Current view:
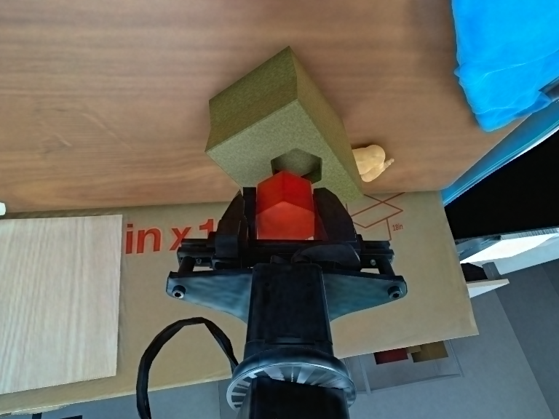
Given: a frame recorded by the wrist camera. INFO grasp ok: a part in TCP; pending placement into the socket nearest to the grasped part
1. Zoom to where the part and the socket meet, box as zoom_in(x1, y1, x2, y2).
zoom_in(220, 130, 350, 260)
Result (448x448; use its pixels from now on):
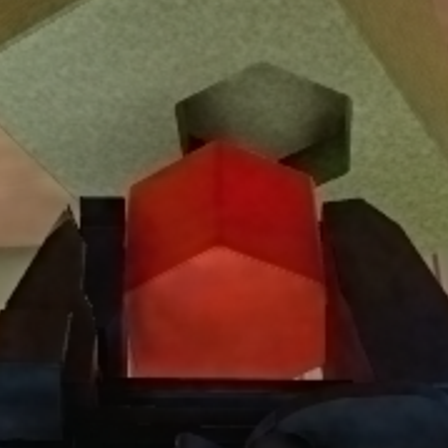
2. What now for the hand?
Tilt the part's tail end 6 deg to the far side, pivoting on its leading end. Move the part 7 mm right. Then guide it straight in.
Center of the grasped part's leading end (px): (223, 221)
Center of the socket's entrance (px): (264, 139)
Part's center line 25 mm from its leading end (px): (225, 324)
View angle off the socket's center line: 42 deg
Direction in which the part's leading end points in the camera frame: [0.00, -0.68, 0.74]
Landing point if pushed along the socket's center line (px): (224, 140)
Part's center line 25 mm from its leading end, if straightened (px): (221, 336)
